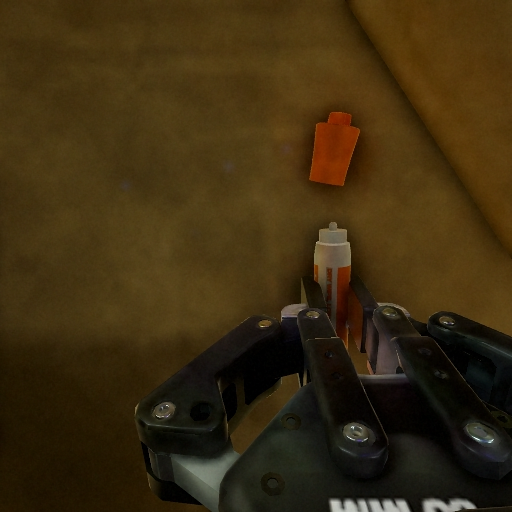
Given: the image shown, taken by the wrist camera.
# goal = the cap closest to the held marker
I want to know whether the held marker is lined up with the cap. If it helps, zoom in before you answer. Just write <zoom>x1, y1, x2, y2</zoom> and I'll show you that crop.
<zoom>260, 160, 410, 310</zoom>
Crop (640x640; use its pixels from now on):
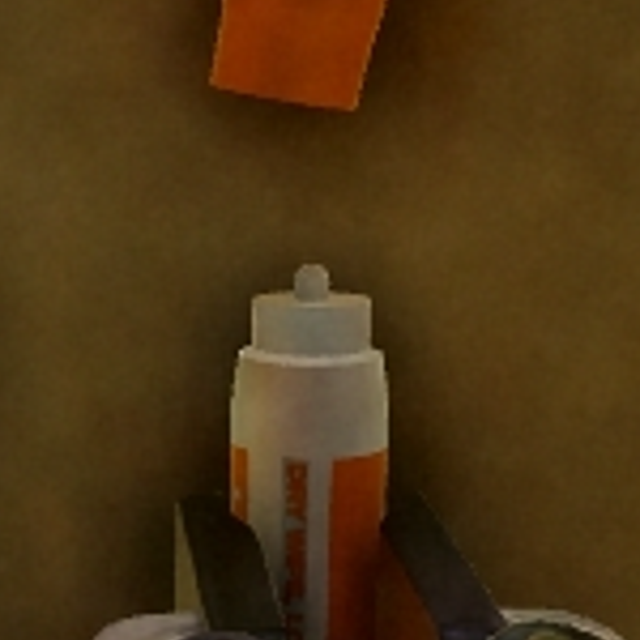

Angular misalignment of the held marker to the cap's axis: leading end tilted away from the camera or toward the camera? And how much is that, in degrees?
Away, 2.8°

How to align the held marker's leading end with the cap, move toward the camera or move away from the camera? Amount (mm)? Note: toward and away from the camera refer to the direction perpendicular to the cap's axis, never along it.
Unclear from this view: probably between 17.0 mm toward and 11.0 mm away. I'd look again from closer, or from another side.

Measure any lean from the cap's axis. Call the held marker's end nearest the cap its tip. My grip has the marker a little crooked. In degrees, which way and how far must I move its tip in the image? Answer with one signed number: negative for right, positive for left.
-11.2°

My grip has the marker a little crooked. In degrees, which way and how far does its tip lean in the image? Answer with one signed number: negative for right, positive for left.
11.2°

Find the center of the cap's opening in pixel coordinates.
(282, 95)

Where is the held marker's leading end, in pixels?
(312, 263)

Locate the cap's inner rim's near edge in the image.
(280, 99)

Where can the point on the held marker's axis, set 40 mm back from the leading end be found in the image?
(303, 608)

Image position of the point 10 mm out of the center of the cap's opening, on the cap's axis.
(262, 189)

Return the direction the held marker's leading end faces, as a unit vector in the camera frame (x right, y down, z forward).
[-0.03, -0.98, -0.22]

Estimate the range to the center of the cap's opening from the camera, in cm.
15.4 cm

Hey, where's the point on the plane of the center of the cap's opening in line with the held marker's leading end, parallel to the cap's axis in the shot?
(348, 106)
